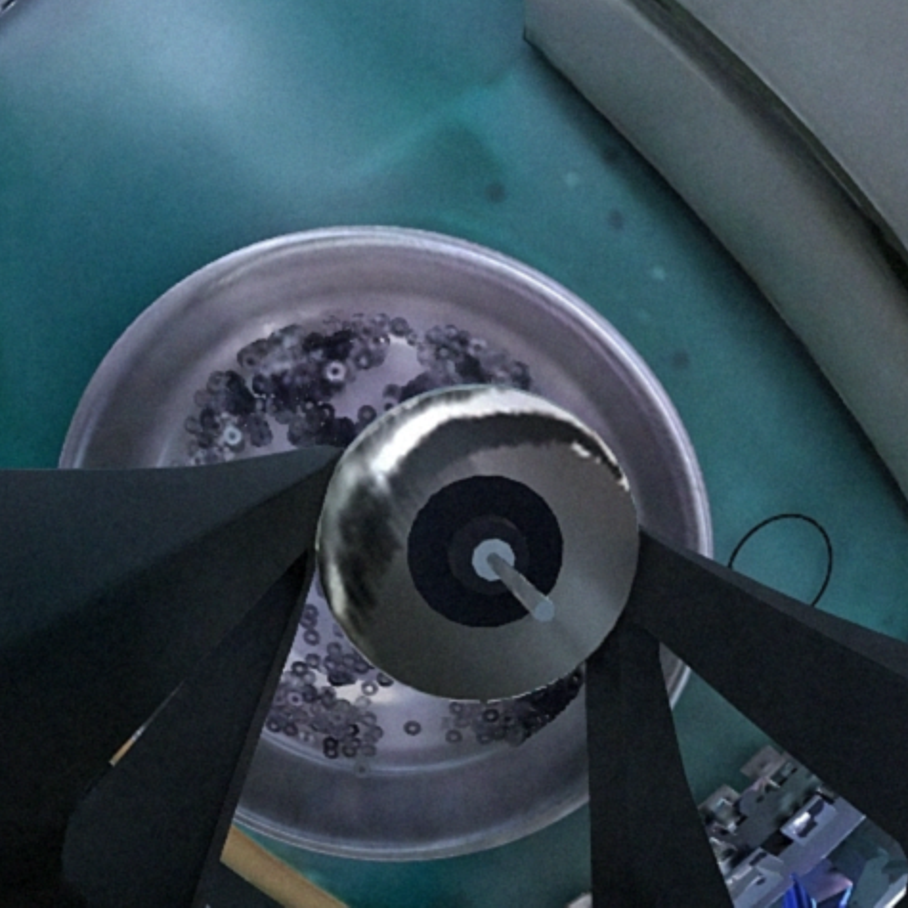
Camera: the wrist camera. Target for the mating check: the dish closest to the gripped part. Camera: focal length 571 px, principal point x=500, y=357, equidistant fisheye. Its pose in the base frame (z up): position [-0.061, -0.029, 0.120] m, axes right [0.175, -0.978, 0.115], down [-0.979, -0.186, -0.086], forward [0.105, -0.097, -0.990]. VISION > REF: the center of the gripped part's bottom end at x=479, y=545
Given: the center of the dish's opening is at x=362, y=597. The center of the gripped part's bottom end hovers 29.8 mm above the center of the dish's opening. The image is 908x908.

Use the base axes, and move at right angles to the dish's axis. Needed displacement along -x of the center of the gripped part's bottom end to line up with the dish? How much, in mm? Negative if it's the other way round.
20.2
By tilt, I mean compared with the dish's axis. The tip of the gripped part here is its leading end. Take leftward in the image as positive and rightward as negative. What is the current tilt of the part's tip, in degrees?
4°
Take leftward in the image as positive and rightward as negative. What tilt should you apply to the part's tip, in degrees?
-4°
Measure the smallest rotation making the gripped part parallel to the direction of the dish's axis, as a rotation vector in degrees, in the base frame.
[-3, -6, 0]
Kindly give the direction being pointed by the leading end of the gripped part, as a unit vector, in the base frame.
[-0.10, 0.05, -0.99]
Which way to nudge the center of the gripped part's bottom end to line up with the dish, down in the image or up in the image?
down
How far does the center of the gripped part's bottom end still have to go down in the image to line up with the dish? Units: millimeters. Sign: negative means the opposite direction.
17.2
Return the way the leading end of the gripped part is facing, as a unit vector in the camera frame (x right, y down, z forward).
[-0.18, 0.18, 0.97]
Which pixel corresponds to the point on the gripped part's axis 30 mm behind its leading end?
x=539, y=605
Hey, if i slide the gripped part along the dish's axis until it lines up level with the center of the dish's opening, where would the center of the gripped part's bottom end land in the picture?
x=466, y=504
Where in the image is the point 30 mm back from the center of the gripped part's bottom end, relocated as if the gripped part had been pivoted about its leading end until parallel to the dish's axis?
x=513, y=642
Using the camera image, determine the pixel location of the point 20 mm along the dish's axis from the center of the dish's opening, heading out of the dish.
x=346, y=640
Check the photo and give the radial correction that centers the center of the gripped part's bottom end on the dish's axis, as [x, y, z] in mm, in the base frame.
[-20.2, 15.3, 0.0]
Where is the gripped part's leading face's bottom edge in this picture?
x=483, y=693
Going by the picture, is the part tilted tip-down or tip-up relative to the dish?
tip-down
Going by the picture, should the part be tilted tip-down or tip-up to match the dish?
tip-up
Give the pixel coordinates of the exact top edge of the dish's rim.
x=363, y=246
